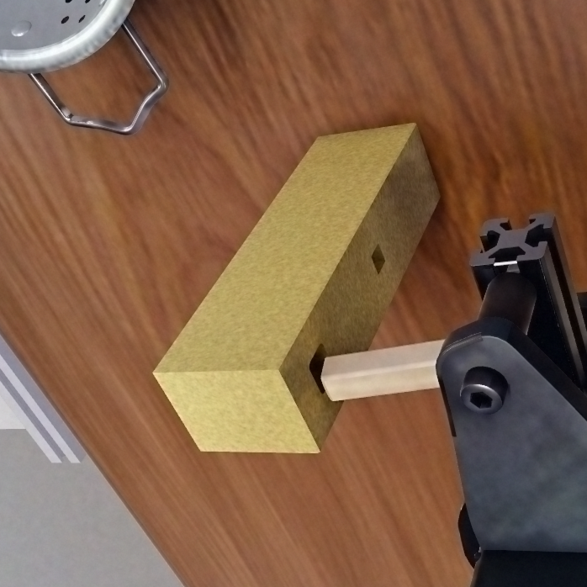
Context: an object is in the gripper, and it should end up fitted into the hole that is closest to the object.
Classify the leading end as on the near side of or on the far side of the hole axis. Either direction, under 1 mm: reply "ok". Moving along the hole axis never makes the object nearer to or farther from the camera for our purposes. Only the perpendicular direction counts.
ok
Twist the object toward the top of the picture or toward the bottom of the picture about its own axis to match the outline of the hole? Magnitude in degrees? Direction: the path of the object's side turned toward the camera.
5° up
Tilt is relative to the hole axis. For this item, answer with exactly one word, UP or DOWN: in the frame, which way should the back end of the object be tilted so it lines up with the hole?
DOWN
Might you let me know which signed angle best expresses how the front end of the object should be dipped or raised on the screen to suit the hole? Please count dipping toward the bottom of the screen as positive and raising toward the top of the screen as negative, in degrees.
-6°
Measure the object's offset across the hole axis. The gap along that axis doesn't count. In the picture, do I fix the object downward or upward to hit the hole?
Fix it upward in the picture.
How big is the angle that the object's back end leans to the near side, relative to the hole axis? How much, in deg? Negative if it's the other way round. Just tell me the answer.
-7
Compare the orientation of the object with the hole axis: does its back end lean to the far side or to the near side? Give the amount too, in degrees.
7° to the far side
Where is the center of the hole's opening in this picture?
[321, 368]
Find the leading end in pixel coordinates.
[326, 379]
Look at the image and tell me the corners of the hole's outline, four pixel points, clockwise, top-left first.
[321, 341], [335, 370], [322, 396], [307, 366]
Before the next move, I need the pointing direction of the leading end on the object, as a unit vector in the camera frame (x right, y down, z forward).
[-0.94, 0.14, 0.30]
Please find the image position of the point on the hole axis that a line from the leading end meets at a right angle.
[325, 368]
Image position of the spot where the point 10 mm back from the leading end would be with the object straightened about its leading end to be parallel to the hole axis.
[369, 378]
